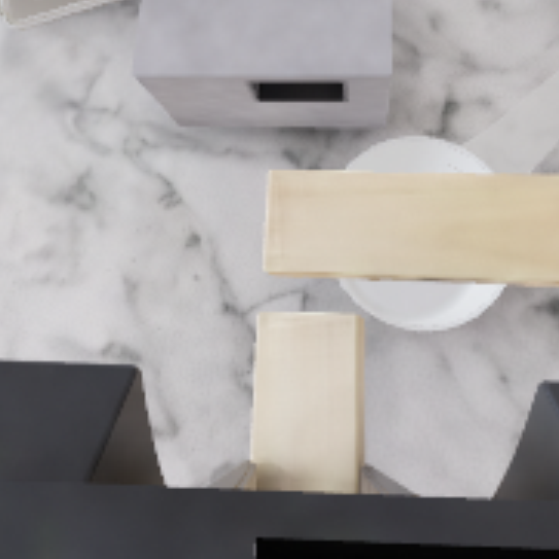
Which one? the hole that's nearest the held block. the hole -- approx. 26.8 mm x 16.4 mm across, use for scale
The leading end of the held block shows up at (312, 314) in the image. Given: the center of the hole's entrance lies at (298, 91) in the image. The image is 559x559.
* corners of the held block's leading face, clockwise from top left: (256, 311), (358, 313), (365, 316), (270, 314)
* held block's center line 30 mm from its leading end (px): (309, 451)
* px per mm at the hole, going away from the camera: 1.2
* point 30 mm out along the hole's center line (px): (294, 191)
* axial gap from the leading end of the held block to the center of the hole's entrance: 63.2 mm
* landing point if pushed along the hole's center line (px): (319, 75)

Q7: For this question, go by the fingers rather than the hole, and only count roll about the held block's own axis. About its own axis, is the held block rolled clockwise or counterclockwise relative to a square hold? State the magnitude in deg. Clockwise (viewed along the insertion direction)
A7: counterclockwise, 12°

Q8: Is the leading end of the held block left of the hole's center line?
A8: no

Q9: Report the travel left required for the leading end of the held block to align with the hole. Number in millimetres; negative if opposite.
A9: +5.7

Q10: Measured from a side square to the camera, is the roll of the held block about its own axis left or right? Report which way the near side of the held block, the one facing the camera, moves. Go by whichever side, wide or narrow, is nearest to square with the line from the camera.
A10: left

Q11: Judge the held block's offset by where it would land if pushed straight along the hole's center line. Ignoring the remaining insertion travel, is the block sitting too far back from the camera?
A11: No.

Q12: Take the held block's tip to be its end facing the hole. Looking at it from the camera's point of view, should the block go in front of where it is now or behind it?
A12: behind

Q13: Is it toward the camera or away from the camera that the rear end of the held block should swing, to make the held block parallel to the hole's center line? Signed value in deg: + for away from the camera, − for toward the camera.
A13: +1

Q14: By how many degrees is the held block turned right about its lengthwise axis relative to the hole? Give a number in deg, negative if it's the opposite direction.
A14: -6

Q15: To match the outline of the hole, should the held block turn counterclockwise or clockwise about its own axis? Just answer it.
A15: clockwise
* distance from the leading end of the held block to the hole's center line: 14.9 mm
